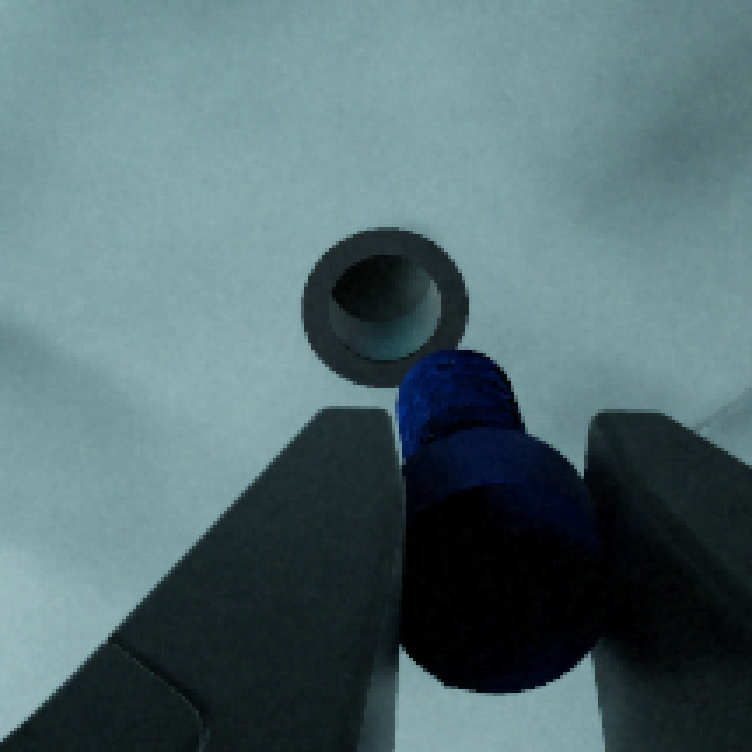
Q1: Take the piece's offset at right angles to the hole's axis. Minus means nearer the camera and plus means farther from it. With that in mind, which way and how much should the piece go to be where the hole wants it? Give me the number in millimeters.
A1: -1.5 mm

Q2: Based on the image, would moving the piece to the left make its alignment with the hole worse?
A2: No

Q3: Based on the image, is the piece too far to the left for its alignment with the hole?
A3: No
